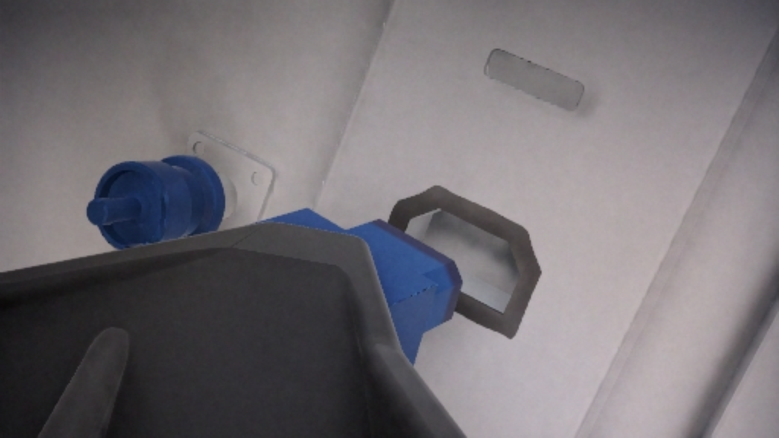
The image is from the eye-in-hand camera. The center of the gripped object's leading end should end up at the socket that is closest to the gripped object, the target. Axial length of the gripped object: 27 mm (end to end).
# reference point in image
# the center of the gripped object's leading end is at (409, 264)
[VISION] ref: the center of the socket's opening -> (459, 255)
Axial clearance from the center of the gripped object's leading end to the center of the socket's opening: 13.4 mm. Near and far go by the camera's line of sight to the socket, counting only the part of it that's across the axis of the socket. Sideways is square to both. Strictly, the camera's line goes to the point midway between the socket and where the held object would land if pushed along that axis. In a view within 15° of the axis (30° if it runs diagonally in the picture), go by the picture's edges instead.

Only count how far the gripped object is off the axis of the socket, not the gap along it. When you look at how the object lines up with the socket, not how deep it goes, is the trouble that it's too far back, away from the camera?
Yes

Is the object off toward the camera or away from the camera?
away from the camera

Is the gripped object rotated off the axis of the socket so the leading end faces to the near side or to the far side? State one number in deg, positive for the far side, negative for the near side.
-19

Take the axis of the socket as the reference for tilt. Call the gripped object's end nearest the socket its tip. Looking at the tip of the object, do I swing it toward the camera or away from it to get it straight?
Away

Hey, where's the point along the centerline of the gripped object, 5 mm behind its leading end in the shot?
(385, 274)

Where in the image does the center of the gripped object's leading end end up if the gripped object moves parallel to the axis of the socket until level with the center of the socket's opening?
(441, 251)

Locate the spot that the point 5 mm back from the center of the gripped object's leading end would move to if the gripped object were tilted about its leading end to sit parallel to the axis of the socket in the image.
(395, 269)
